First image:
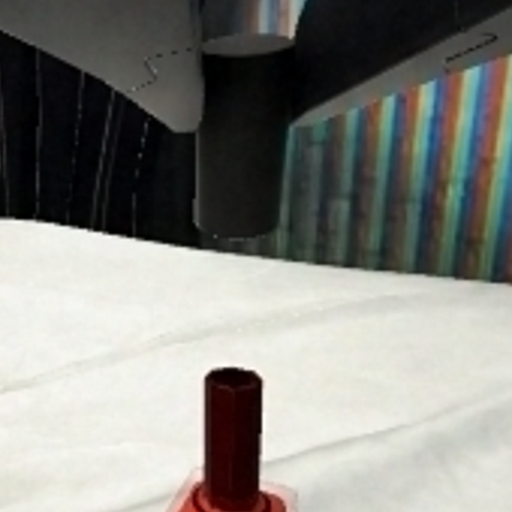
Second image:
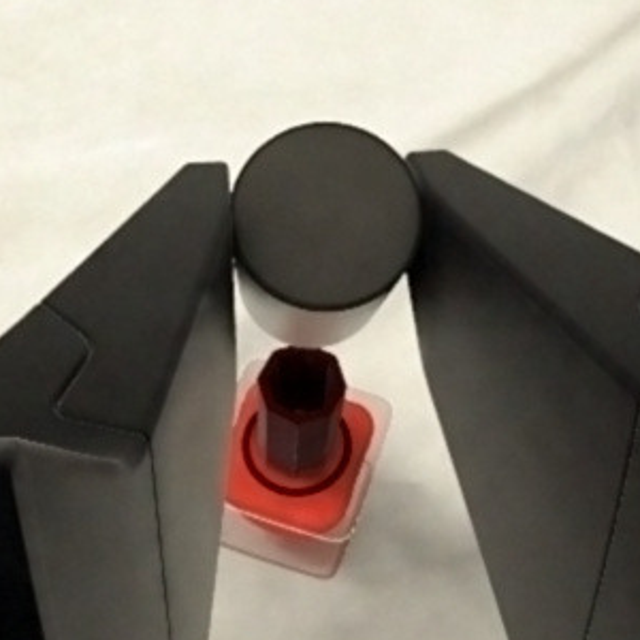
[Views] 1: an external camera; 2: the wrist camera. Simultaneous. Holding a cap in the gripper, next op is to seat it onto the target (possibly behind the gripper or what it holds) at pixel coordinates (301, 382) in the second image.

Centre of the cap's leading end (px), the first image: (236, 221)
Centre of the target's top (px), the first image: (233, 378)
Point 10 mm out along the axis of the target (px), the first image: (233, 336)
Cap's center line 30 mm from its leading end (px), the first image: (244, 70)
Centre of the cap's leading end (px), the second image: (311, 275)
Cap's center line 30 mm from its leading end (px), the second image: (324, 224)
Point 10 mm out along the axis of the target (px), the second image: (303, 357)
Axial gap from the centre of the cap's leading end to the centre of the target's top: 35 mm
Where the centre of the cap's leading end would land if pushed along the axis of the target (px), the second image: (303, 378)
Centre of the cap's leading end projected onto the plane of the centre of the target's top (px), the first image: (233, 377)
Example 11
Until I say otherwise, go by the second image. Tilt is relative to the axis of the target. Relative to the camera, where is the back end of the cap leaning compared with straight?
Toward the camera
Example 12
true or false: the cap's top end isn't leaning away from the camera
true
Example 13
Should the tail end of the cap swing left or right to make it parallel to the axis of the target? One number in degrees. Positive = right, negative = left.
-1.4
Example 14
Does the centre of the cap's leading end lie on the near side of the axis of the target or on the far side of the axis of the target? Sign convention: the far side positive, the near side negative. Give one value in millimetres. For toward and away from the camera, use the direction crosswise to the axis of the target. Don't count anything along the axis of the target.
1
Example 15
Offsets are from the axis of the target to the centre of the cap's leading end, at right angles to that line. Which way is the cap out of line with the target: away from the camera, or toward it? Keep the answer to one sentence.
It is out of line away from the camera.
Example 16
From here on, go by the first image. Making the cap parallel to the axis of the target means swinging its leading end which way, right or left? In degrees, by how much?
Right, 1.6 degrees
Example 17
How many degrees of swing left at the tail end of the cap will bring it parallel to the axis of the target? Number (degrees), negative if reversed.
1.6
